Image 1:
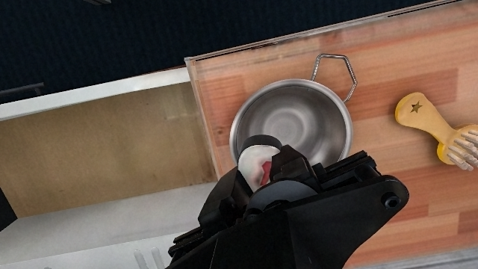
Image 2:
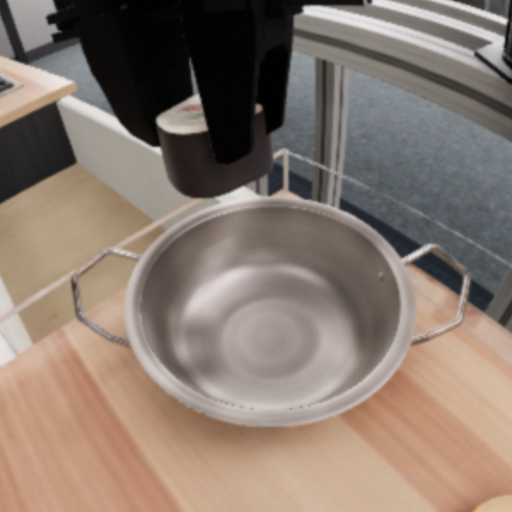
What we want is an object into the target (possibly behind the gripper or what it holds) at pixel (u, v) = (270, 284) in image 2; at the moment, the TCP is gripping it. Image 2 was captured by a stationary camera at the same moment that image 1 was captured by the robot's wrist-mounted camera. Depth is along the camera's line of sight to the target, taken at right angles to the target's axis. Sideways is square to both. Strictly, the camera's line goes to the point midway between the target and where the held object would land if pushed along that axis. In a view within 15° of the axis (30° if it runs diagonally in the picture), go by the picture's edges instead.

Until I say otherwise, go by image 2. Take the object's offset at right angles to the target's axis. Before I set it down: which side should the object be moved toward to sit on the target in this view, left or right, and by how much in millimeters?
Right, 13.3 millimeters
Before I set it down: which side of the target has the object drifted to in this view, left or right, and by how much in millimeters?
Left, 13.3 millimeters
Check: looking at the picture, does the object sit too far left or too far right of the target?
Too far left
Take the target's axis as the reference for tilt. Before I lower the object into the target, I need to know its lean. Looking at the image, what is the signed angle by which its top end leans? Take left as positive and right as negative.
2.4°
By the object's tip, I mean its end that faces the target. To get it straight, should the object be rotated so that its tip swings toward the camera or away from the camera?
Away from the camera
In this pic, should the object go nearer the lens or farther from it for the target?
Nearer
